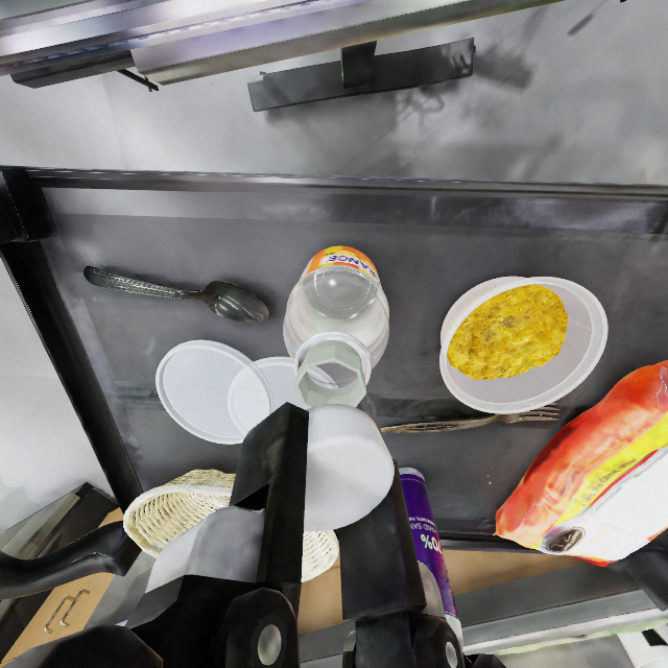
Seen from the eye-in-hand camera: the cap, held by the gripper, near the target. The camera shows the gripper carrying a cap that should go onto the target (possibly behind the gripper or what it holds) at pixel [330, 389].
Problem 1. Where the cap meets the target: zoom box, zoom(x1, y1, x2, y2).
zoom(180, 280, 430, 530)
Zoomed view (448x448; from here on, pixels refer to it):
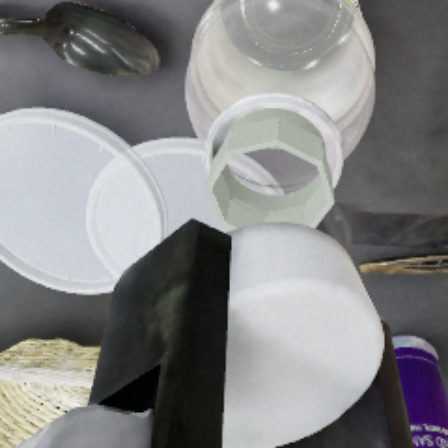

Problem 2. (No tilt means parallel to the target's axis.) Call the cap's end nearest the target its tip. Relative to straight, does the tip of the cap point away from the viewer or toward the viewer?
away

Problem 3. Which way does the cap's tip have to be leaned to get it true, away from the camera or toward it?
Toward

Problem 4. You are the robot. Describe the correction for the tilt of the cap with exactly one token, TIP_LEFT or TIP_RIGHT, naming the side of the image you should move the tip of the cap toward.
TIP_RIGHT

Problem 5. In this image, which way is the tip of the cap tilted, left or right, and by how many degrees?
Left, 16 degrees

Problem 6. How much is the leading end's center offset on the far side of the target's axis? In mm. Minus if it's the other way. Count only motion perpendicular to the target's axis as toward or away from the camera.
-1.7

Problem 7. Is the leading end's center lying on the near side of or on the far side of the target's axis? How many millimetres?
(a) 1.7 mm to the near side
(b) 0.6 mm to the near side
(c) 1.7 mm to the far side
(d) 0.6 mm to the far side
a

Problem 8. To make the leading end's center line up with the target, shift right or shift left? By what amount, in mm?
0.0 mm
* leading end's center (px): [259, 305]
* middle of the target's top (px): [269, 195]
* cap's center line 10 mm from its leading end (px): [273, 353]
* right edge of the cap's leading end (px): [355, 293]
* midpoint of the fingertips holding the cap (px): [261, 289]
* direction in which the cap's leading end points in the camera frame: [-0.24, -0.40, 0.89]
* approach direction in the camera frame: [0.04, -0.46, 0.89]
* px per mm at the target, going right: 4.5
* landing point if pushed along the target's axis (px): [270, 189]
